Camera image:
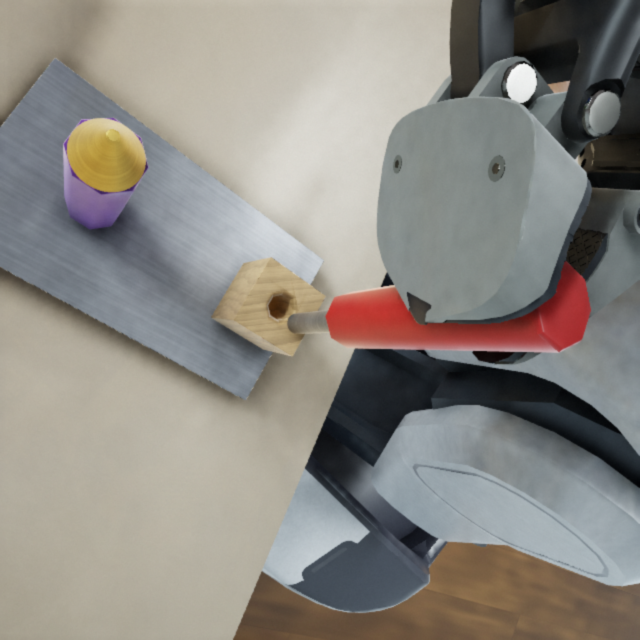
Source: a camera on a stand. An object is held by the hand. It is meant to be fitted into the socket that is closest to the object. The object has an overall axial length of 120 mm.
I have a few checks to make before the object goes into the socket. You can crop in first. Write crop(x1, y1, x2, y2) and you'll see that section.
crop(230, 230, 360, 360)
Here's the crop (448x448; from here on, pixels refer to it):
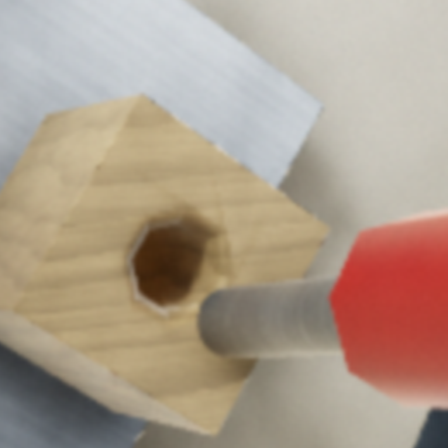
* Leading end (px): [226, 322]
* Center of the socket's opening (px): [179, 267]
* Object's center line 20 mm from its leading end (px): [308, 317]
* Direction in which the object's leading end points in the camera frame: [-0.50, 0.04, 0.87]
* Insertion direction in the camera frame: [-0.47, -0.03, 0.88]
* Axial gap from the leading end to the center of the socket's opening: 0.6 mm
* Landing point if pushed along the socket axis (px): [224, 322]
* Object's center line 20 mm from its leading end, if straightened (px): [302, 330]
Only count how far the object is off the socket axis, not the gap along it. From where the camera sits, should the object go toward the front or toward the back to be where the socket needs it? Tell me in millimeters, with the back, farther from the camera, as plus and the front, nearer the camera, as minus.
-6.3 mm
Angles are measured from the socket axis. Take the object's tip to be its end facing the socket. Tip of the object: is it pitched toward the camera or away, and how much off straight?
Toward, 2°
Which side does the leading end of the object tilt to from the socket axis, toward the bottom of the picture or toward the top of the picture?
Down
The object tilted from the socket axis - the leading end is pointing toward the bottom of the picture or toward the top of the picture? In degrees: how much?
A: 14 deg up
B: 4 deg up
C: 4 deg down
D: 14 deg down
C
